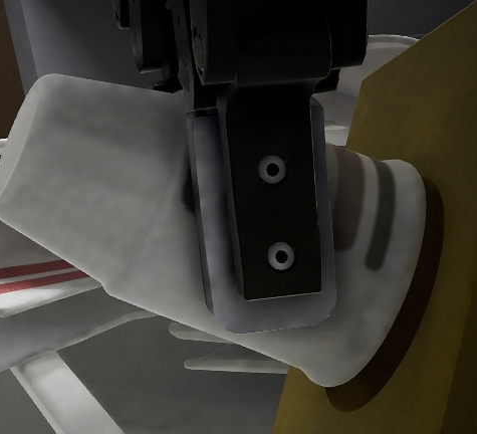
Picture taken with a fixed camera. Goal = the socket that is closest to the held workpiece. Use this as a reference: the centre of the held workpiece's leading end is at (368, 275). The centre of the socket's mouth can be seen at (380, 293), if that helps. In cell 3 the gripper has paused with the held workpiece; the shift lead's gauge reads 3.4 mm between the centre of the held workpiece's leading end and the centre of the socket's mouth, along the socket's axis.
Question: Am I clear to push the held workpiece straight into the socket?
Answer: Not yet. Move the held workpiece 0.0023 m toward the bottom of the picture. Then push it straight in.
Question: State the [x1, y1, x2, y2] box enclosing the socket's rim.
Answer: [323, 177, 443, 411]
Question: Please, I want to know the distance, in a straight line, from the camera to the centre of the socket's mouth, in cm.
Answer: 32.7 cm
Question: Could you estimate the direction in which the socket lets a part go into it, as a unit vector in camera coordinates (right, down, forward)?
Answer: [0.92, 0.34, 0.21]
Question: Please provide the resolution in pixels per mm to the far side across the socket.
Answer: 2.0
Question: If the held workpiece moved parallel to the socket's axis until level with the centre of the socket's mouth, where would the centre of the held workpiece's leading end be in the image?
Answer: (384, 281)
